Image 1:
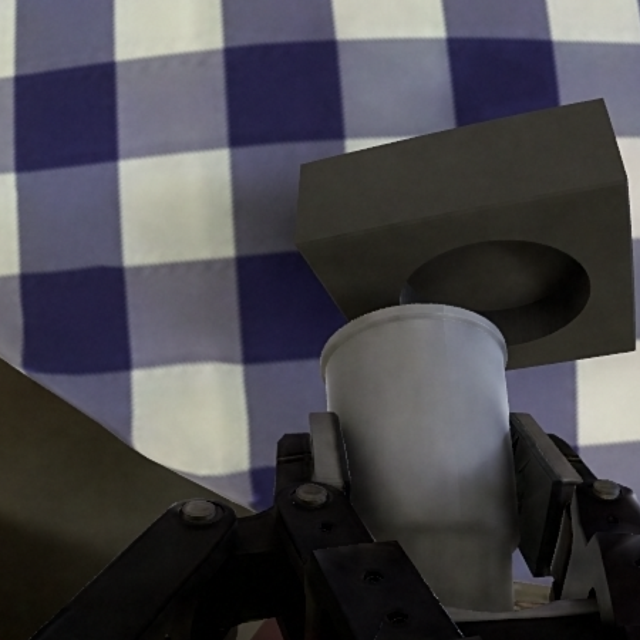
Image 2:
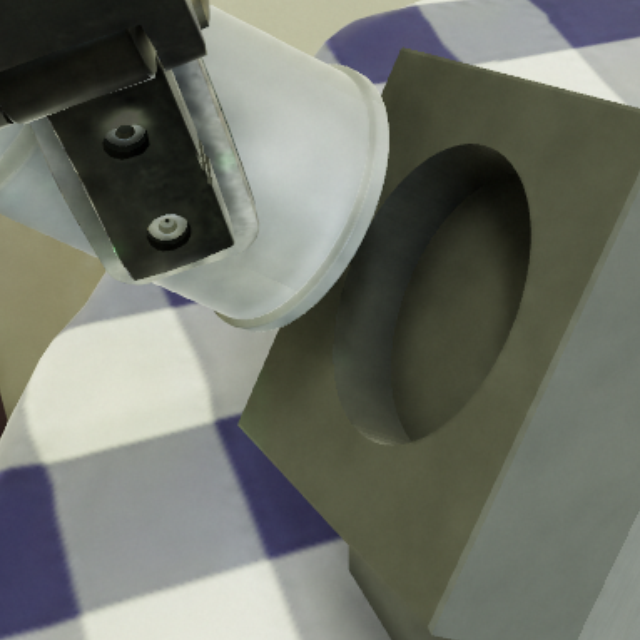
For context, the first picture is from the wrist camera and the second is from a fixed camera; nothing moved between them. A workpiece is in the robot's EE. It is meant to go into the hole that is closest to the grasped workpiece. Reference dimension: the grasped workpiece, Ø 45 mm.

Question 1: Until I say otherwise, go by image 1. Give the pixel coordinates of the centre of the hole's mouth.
x=496, y=299
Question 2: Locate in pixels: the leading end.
x=413, y=360
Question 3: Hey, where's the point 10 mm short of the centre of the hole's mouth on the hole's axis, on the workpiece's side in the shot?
x=499, y=334
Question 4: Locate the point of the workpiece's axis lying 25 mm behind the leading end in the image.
x=421, y=453
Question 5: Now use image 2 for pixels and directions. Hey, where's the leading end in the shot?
x=295, y=200
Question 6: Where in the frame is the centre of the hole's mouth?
x=423, y=291
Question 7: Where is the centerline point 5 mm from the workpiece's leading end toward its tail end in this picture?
x=270, y=188
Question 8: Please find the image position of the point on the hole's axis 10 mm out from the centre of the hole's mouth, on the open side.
x=370, y=271
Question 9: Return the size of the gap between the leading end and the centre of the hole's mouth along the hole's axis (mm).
16.1
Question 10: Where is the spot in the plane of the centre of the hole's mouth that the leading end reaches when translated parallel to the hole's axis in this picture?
x=375, y=232
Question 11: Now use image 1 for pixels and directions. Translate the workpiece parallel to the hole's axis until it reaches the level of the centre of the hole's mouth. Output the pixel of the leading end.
x=412, y=303
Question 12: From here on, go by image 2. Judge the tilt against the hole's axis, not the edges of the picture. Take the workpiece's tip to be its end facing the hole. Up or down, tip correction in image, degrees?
Up 2.8°
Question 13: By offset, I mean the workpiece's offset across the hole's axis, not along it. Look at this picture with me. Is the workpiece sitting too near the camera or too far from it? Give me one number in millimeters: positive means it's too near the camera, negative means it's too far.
-20.3 mm
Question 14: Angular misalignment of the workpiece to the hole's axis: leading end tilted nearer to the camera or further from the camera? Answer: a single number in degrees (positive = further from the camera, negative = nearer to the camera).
4.9
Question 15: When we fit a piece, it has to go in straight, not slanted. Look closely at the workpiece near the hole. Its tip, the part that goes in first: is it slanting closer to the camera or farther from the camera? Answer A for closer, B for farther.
B
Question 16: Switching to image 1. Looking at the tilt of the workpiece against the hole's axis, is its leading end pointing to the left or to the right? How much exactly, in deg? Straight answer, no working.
3.9° left
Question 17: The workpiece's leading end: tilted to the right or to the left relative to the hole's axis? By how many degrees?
3.9° left
